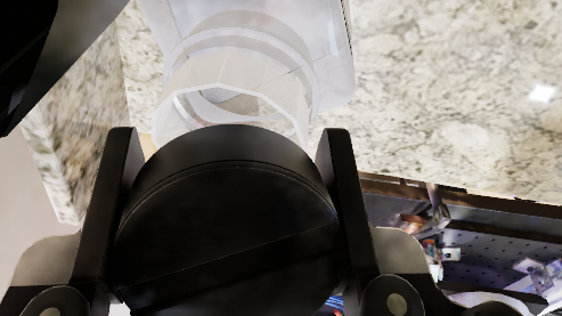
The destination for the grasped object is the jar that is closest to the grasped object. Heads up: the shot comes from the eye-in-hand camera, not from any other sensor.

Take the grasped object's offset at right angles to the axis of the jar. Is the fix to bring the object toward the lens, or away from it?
Toward the lens, 6.1 mm.

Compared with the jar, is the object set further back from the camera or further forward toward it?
Further back

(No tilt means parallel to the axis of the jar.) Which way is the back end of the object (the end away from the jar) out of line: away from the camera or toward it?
Toward it

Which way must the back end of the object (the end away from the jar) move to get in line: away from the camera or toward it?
Away from the camera

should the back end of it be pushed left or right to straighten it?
left

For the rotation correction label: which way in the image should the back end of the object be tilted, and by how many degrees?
Left, 10°

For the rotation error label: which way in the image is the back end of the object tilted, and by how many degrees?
Right, 10°

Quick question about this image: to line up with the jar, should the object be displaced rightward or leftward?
It should be displaced leftward.

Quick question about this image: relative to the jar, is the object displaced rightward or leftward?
It's displaced rightward.
